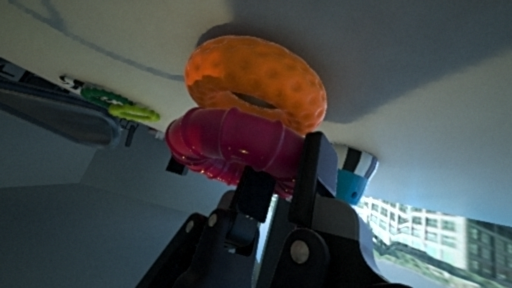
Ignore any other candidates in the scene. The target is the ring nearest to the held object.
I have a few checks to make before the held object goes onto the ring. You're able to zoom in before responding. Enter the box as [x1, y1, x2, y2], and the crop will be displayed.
[130, 0, 390, 260]
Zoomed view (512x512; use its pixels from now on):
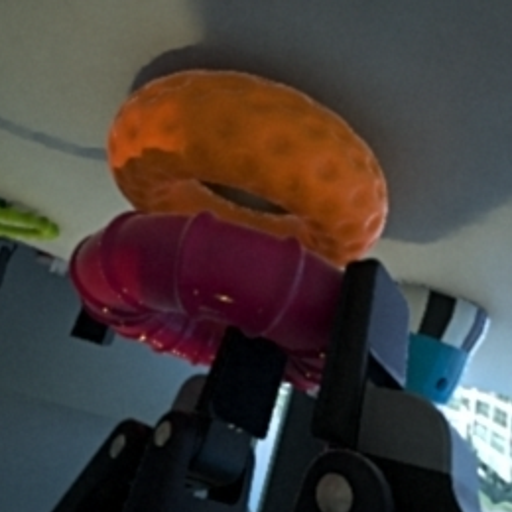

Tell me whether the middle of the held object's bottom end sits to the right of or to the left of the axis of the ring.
right

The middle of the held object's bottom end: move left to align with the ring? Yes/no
yes

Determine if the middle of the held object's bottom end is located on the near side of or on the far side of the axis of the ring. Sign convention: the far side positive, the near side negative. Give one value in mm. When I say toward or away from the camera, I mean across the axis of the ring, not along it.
8

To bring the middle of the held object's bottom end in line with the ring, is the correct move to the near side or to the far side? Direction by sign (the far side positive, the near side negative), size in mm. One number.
-8

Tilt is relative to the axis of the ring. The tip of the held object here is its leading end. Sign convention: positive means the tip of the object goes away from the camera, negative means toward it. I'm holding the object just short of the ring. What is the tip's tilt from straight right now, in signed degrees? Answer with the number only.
12
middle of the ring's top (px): [234, 234]
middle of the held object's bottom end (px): [237, 286]
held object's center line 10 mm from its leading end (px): [229, 312]
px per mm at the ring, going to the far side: 1.1
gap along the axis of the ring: 15 mm
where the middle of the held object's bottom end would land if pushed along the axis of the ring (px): [249, 248]
